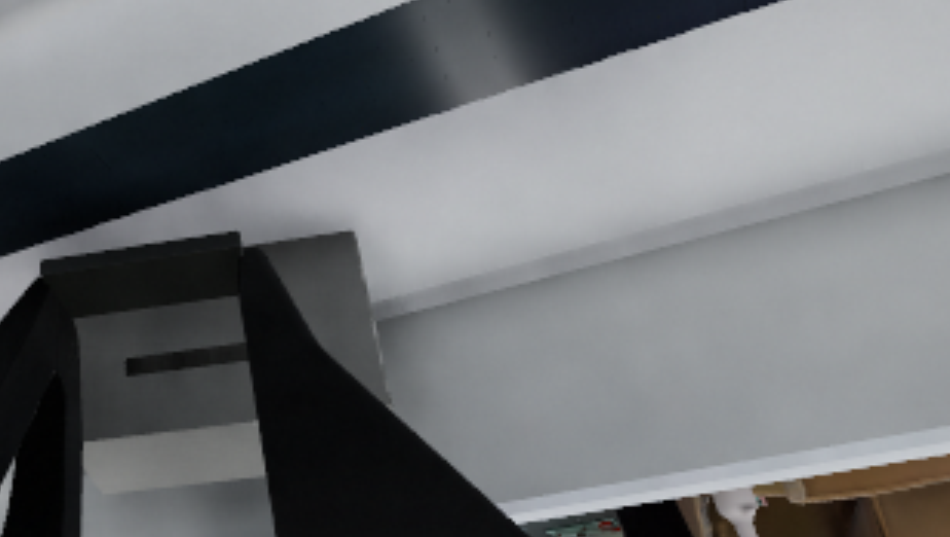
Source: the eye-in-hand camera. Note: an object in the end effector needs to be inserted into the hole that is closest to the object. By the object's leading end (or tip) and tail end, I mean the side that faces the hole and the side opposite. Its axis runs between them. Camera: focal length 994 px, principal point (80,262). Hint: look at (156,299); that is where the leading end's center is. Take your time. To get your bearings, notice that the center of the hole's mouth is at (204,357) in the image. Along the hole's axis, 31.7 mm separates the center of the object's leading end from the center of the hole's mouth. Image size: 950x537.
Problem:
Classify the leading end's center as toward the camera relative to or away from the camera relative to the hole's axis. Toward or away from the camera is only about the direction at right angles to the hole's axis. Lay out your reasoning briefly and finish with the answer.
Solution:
Leading end at (156,299), hole at (204,357)
Gap along the axis ≈ 31.7 mm
Pushed straight in, it lands at (182,375)
Its miss has a component of 11.5 px toward the camera
Scale that way ≈ 5.23 px/mm
Offset = 11.5 / 5.23 = 2.2 mm
So: Toward

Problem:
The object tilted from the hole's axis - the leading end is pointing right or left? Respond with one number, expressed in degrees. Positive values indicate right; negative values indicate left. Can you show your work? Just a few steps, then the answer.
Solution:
Leading end at (156,299)
10 mm back along its center line: (144,269)
If it were straight, that would be at (146,269)
The difference has a component of 1.5 px left
At about 7.07 px/mm, that's 1.5 / 7.07 = 0.2 mm
Its tail end leans asin(0.2 / 10) = 1° that way, so its leading end points right
So: 1

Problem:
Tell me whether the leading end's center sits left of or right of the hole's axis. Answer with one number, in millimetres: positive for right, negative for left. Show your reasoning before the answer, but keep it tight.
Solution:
Leading end at (156,299), hole at (204,357)
Gap along the axis ≈ 31.7 mm
Pushed straight in, it lands at (182,375)
Its miss has a component of 27.0 px left
Scale that way ≈ 5.63 px/mm
Offset = 27.0 / 5.63 = 4.8 mm
So: -4.8

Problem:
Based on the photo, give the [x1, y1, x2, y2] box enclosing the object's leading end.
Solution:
[65, 278, 251, 320]

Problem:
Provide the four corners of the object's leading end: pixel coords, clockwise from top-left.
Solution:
(65,304), (248,278), (251,294), (66,320)

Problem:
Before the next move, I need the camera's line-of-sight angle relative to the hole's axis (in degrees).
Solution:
23°

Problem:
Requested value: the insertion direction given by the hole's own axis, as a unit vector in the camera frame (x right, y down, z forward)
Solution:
[0.21, 0.46, 0.86]

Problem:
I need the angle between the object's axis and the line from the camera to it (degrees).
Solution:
27°

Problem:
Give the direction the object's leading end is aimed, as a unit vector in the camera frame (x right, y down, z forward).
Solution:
[0.23, 0.46, 0.86]

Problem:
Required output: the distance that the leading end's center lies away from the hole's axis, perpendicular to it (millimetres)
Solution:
5.3 mm
